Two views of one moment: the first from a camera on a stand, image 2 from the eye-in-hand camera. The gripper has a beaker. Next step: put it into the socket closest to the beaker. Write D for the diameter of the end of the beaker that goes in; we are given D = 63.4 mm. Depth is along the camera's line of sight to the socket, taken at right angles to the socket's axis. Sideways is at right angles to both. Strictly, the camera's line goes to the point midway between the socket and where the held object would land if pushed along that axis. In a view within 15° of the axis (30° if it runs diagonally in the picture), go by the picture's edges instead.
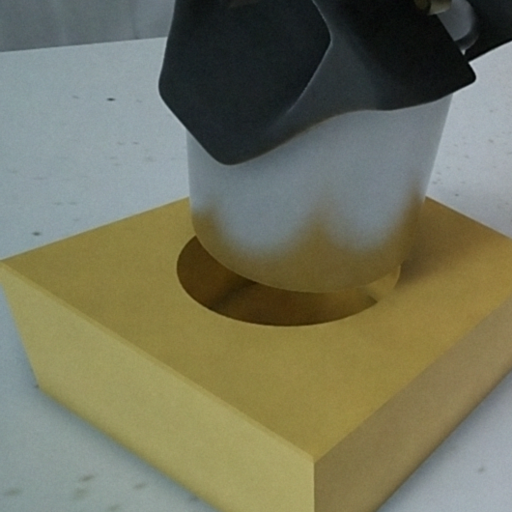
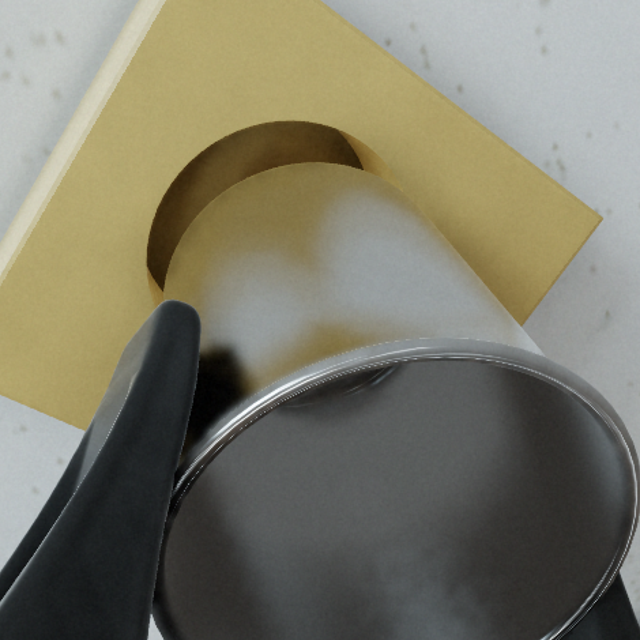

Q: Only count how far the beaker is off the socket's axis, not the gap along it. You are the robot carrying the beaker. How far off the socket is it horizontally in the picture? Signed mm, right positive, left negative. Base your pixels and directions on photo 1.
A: +4.0 mm
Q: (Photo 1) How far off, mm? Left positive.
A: -4.0 mm
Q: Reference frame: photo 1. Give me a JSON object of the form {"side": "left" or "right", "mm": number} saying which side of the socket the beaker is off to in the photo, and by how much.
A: {"side": "right", "mm": 4.0}
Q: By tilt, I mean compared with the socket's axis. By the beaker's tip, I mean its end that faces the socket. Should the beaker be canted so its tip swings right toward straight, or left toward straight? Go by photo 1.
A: Right
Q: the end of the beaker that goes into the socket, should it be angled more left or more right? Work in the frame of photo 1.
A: right
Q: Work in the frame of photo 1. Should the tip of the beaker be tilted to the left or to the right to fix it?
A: The tip should be tilted to the right.
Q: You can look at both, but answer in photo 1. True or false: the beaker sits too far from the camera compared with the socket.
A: True
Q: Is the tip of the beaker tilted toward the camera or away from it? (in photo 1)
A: away
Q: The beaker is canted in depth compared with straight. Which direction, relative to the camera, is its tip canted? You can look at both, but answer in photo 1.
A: Away from the camera
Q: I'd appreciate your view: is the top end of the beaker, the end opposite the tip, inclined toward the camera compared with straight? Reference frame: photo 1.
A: Yes
